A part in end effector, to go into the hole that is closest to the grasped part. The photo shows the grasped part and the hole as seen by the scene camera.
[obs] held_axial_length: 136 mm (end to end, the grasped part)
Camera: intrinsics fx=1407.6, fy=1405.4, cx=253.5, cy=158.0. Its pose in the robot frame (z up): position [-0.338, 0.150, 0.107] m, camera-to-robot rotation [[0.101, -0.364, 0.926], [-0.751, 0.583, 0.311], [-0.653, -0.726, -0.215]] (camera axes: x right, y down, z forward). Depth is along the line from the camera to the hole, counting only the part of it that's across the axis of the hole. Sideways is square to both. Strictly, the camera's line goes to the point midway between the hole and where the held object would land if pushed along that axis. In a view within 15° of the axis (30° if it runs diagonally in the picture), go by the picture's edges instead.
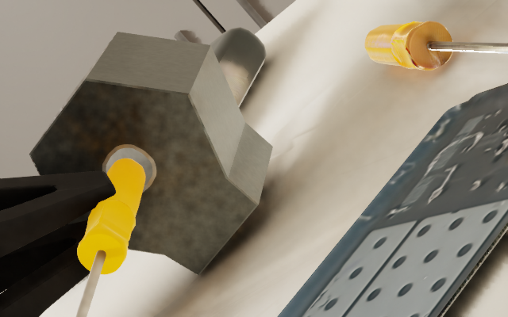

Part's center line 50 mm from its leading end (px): (102, 252)
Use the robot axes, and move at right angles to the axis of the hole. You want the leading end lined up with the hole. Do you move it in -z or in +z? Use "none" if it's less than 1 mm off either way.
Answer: none
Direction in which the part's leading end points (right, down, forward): [0.05, -0.41, 0.91]
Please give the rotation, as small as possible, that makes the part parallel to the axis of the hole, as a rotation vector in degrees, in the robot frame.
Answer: [0, 4, 0]
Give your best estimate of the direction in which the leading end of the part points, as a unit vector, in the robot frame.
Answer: [1.00, 0.00, 0.07]
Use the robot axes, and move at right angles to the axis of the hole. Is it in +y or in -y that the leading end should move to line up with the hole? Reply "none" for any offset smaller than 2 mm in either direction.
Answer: none
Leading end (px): (127, 172)
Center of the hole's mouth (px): (129, 169)
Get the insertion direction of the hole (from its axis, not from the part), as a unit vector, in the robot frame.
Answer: [1.00, 0.00, 0.00]
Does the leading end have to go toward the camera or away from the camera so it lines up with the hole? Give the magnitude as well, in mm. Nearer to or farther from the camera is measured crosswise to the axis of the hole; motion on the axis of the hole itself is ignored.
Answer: Toward, 0.2 mm
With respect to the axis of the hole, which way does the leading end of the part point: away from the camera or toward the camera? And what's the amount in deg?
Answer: Toward, 1°
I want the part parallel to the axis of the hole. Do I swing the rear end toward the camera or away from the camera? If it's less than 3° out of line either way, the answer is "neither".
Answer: neither
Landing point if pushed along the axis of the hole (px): (128, 170)
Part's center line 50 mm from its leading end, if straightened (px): (92, 243)
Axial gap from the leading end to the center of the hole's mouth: 1.8 mm
